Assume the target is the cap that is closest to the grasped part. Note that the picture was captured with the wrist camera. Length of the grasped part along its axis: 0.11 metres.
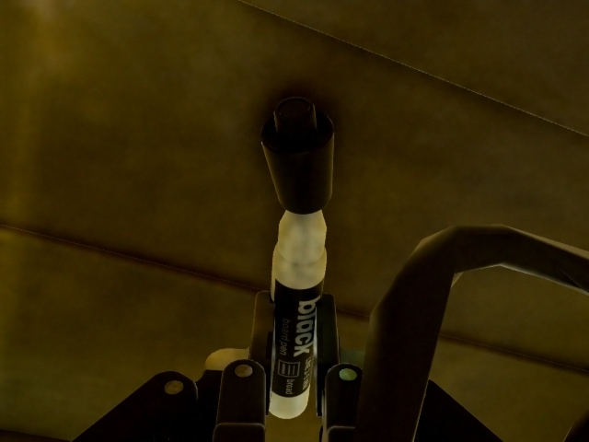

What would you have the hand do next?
Swing the grasped part's back end 10° right and 4° to the far side, pivoting on its leading end. Then guide it straight in.
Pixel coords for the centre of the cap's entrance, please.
(305, 195)
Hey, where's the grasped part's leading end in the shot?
(305, 201)
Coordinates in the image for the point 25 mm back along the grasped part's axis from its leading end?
(299, 261)
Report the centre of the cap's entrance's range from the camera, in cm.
15.6 cm
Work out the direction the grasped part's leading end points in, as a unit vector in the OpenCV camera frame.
[0.06, -0.74, -0.67]
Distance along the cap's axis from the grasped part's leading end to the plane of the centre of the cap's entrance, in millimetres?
2.3 mm
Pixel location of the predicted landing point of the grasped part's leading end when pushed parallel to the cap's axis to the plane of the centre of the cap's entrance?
(304, 196)
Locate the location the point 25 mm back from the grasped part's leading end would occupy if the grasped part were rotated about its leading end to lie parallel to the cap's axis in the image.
(312, 256)
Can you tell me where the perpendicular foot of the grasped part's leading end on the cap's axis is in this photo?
(305, 200)
